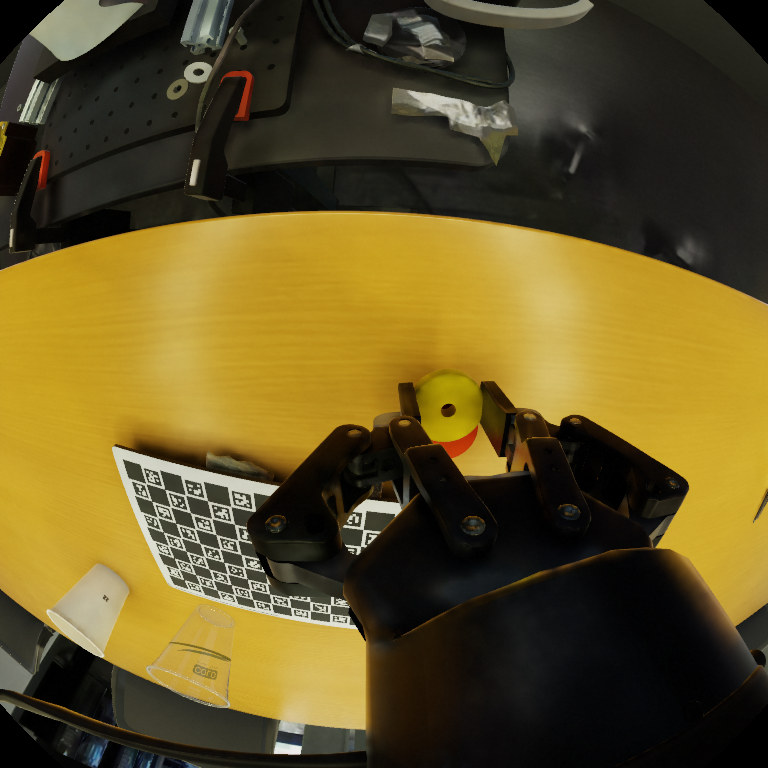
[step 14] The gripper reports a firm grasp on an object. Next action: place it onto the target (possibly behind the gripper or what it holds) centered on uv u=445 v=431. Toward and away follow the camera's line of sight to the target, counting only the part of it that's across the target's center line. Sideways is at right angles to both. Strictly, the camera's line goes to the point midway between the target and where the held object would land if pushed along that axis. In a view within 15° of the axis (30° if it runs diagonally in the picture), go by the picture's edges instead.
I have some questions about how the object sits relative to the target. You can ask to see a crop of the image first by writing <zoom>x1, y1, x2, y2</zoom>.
<zoom>330, 270, 570, 510</zoom>
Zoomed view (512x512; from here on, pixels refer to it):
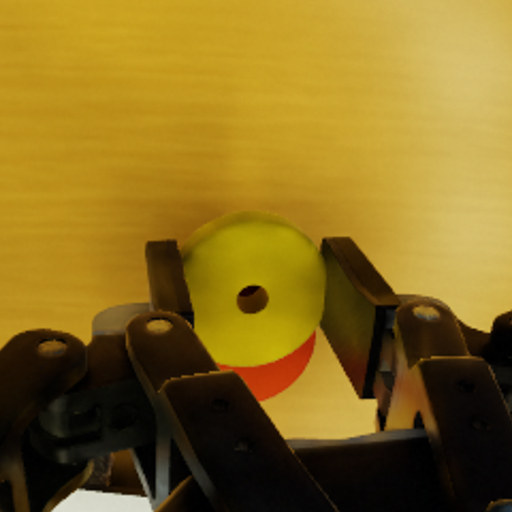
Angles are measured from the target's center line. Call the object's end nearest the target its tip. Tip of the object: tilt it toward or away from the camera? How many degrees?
Away, 4°
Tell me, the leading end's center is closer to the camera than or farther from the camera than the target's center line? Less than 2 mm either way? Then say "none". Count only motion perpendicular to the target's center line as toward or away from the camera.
closer
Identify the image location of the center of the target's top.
[245, 344]
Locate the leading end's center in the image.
[245, 282]
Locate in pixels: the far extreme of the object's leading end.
[267, 344]
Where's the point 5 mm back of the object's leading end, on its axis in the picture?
[249, 291]
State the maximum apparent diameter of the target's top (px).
146 px
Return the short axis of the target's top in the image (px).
127 px
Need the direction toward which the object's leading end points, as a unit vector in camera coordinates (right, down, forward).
[-0.02, -0.39, 0.92]
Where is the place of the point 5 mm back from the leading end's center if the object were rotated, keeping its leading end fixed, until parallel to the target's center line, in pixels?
[248, 290]
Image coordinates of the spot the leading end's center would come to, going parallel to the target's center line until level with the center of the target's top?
[243, 276]
